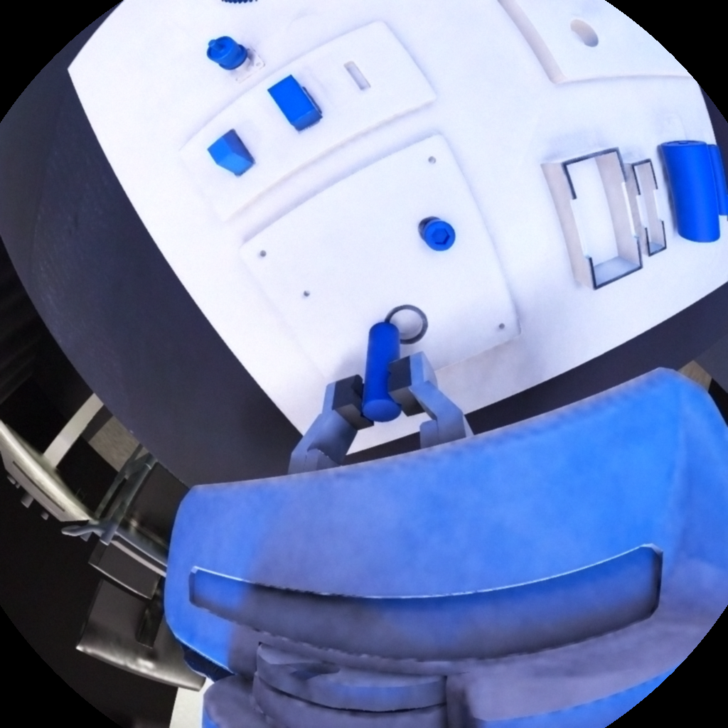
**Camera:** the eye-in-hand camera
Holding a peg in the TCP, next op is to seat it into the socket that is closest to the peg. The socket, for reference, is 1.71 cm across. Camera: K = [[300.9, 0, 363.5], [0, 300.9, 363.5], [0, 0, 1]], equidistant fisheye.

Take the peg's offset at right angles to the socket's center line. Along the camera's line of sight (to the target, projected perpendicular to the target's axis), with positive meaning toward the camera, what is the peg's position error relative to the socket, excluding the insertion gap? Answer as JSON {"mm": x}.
{"mm": -3.4}
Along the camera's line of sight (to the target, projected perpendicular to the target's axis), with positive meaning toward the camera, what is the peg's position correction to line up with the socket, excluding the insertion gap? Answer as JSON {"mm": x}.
{"mm": 3.4}
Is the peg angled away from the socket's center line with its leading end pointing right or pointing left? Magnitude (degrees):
right, 2°
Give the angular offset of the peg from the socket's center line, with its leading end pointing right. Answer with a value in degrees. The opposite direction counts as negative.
2
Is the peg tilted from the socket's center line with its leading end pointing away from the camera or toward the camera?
toward
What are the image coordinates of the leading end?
[384, 333]
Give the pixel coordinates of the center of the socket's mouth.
[406, 325]
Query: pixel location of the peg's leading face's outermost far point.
[385, 345]
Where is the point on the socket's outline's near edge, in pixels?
[405, 309]
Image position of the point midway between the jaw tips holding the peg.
[380, 374]
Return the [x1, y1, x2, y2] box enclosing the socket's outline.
[389, 309, 422, 340]
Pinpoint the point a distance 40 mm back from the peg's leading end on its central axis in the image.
[382, 393]
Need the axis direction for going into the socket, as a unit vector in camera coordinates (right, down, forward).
[0.06, -0.54, 0.84]
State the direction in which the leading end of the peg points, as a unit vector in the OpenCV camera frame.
[0.07, -0.69, 0.72]
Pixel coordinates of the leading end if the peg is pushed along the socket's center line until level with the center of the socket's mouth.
[384, 332]
